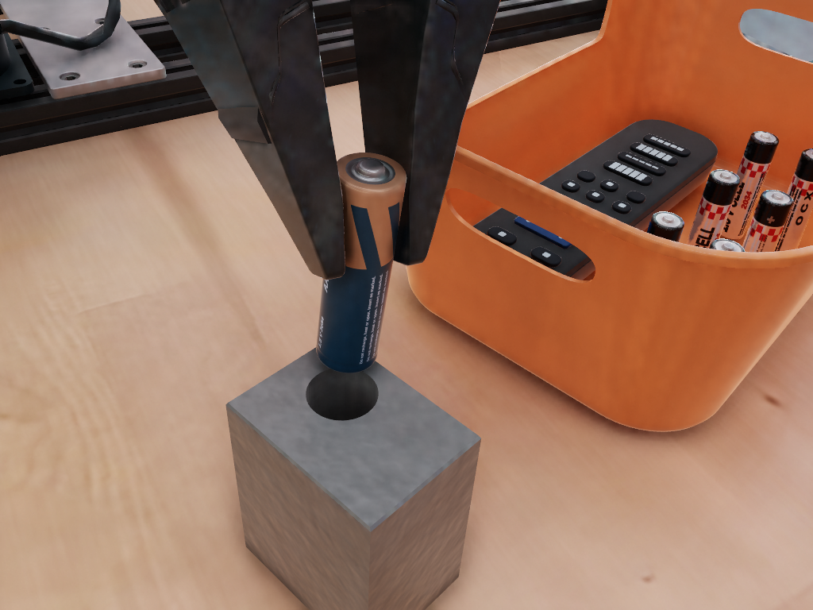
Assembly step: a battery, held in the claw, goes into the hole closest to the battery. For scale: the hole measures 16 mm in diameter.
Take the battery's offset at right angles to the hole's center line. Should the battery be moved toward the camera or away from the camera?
toward the camera
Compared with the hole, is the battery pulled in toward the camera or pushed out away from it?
Pushed out
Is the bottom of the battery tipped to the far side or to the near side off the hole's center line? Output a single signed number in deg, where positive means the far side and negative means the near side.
1
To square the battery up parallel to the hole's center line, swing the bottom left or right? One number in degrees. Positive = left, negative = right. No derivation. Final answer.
-5
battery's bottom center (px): (346, 352)
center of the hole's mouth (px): (342, 393)
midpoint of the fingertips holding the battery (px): (366, 264)
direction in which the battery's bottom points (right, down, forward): [-0.14, 0.75, 0.65]
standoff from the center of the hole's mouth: 1 mm
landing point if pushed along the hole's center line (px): (346, 356)
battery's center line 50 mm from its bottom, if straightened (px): (346, 162)
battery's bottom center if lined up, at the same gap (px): (342, 388)
